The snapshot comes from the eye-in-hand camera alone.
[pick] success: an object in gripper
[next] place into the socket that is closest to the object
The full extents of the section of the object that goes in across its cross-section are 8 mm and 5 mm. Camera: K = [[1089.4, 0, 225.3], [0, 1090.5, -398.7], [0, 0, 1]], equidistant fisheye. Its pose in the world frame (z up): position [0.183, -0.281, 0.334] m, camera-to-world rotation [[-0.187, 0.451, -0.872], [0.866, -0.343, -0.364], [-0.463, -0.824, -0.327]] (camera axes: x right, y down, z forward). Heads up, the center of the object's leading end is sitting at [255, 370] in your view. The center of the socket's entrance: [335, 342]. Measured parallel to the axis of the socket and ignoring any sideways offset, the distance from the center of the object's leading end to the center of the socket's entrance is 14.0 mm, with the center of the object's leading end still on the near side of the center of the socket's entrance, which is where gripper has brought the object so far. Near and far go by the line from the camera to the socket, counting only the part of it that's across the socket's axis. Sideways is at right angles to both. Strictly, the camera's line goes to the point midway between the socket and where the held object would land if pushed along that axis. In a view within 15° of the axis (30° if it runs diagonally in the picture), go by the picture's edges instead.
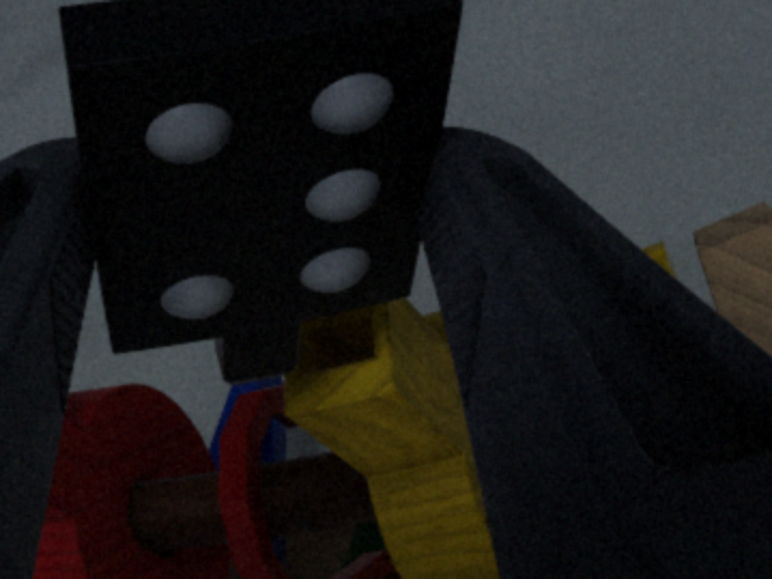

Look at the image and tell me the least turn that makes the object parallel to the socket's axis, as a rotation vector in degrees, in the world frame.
[26, 6, 0]
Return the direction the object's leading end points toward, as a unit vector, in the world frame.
[0.10, -0.44, -0.89]
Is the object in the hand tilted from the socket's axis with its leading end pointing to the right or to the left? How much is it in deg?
22° left
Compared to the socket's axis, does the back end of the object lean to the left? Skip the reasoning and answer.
no
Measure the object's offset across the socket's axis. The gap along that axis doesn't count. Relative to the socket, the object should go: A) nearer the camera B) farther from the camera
B
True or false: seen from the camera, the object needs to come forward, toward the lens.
False
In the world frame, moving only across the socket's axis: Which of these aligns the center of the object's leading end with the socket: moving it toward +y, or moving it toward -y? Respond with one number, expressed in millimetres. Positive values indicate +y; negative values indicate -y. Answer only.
1.9
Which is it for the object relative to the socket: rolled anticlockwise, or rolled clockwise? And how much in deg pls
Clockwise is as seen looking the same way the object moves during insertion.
14° anticlockwise
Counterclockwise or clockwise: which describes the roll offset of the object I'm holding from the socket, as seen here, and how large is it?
Counterclockwise, 14°.
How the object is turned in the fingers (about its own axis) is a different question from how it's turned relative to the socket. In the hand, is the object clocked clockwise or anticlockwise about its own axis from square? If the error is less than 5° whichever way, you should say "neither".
anticlockwise
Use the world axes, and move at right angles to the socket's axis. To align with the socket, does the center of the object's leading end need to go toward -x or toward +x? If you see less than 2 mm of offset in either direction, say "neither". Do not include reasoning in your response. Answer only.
-x
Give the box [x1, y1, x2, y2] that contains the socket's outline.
[297, 309, 375, 375]
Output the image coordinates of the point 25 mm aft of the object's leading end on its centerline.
[258, 248]
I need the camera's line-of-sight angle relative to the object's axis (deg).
28
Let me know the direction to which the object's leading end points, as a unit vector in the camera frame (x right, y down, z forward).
[0.01, 0.93, 0.36]
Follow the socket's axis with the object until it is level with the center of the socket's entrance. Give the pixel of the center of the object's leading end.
[309, 414]
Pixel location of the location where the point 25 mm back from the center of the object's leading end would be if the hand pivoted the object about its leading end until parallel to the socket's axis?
[137, 265]
